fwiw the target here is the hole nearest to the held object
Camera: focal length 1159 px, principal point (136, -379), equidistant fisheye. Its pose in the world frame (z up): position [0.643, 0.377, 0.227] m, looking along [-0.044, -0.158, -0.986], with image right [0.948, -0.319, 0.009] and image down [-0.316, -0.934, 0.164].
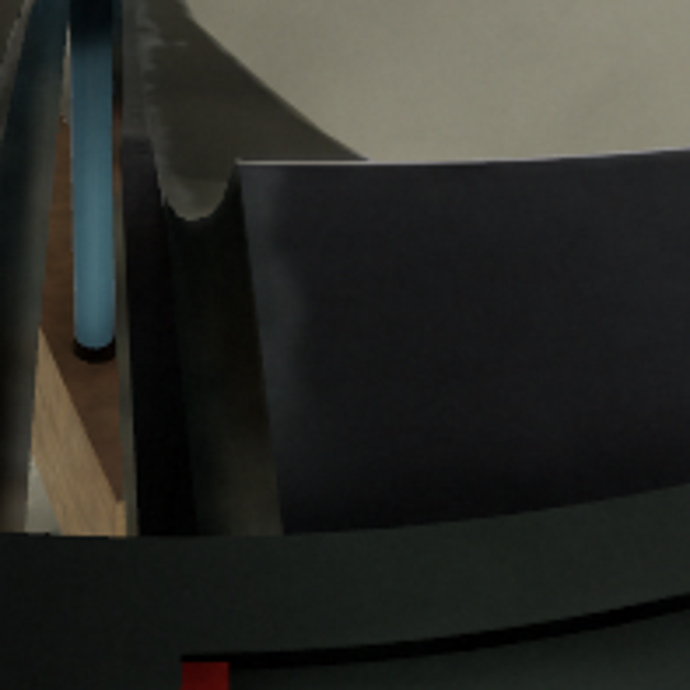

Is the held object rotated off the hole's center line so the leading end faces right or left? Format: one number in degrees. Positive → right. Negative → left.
0

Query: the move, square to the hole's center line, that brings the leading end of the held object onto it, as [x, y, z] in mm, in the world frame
[0.2, -0.1, 0.0]

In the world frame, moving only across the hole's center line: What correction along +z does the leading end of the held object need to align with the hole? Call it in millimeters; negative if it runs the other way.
0.0

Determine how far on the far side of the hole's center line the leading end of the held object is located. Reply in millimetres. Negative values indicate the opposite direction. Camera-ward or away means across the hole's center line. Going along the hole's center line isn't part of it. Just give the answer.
0.0

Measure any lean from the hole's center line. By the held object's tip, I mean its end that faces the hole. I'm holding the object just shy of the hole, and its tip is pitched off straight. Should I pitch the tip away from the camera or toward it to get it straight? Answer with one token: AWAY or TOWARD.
TOWARD

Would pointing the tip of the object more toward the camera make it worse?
No

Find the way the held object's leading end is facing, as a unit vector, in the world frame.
[-0.33, -0.92, -0.20]
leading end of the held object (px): (94, 335)
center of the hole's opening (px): (95, 346)
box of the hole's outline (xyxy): [71, 330, 120, 363]
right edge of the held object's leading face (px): (114, 336)
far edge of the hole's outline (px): (95, 330)
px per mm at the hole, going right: 5.9
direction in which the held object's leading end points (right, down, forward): [-0.02, 0.94, 0.35]
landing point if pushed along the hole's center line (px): (94, 346)
